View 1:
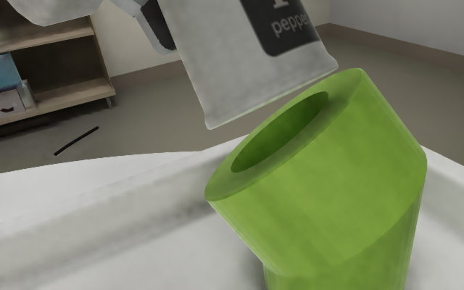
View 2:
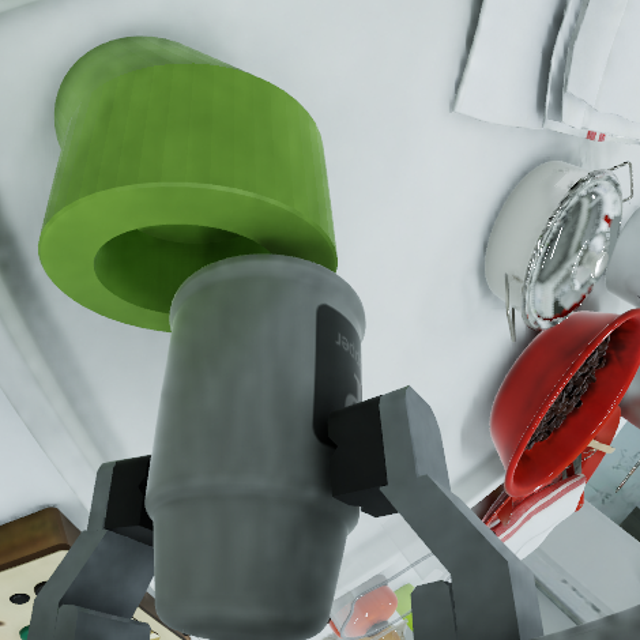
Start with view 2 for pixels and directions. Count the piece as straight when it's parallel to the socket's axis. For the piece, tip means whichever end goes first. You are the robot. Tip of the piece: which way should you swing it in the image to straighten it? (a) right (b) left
b

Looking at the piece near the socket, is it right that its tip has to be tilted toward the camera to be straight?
Yes

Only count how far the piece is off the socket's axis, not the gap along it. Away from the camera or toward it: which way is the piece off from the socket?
toward

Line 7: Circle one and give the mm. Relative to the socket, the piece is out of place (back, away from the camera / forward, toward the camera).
Forward, toward the camera, 1.4 mm

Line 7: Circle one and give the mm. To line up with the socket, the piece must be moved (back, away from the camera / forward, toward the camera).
Back, away from the camera, 1.4 mm

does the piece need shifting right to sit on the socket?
no
